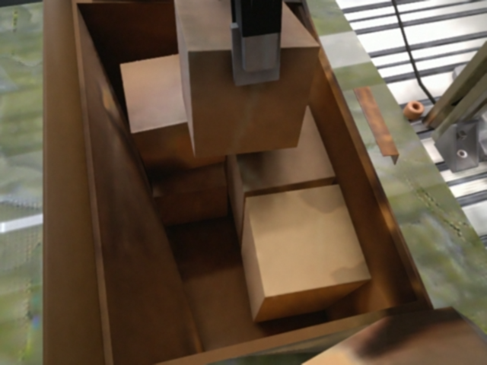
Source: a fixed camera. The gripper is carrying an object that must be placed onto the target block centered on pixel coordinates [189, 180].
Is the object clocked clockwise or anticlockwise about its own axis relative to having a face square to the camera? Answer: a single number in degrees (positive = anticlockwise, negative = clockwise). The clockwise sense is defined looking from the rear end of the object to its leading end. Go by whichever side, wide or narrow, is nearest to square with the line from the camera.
15

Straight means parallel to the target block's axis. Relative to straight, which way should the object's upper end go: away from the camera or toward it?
Its upper end should go toward the camera.

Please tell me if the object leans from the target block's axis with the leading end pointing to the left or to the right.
Left

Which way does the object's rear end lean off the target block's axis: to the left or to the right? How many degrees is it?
Right, 5 degrees
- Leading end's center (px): (236, 121)
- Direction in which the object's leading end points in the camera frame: [-0.08, 0.69, 0.72]
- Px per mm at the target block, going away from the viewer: 1.2
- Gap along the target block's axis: 65.1 mm
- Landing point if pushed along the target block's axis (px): (235, 176)
